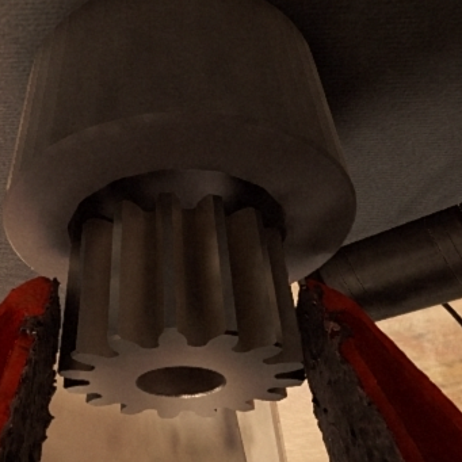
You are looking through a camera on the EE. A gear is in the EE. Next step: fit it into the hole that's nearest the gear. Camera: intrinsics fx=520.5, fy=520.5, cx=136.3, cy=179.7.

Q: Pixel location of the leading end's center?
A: (175, 255)
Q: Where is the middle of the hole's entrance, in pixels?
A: (176, 237)
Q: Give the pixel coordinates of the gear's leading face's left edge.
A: (72, 258)
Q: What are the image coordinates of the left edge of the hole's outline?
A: (69, 241)
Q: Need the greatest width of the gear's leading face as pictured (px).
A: 210 px
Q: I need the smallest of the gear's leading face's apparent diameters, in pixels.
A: 113 px
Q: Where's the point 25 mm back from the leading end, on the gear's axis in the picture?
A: (180, 379)
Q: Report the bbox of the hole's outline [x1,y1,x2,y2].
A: [67, 168, 286, 287]
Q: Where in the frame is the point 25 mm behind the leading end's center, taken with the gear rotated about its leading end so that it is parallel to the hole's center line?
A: (181, 380)
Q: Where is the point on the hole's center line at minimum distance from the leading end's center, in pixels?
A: (176, 246)
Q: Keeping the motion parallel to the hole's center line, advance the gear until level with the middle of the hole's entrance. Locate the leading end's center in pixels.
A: (175, 246)
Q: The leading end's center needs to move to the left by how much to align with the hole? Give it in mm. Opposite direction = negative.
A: -0.3
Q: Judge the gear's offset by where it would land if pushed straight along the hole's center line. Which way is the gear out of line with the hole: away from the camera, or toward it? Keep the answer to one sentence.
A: It is out of line away from the camera.
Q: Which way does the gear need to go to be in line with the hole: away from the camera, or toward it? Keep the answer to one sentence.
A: It needs to go toward the camera.
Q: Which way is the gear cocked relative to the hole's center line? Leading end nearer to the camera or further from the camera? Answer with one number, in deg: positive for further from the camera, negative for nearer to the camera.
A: 2
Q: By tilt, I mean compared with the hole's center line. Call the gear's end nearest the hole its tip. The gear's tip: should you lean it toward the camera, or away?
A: toward
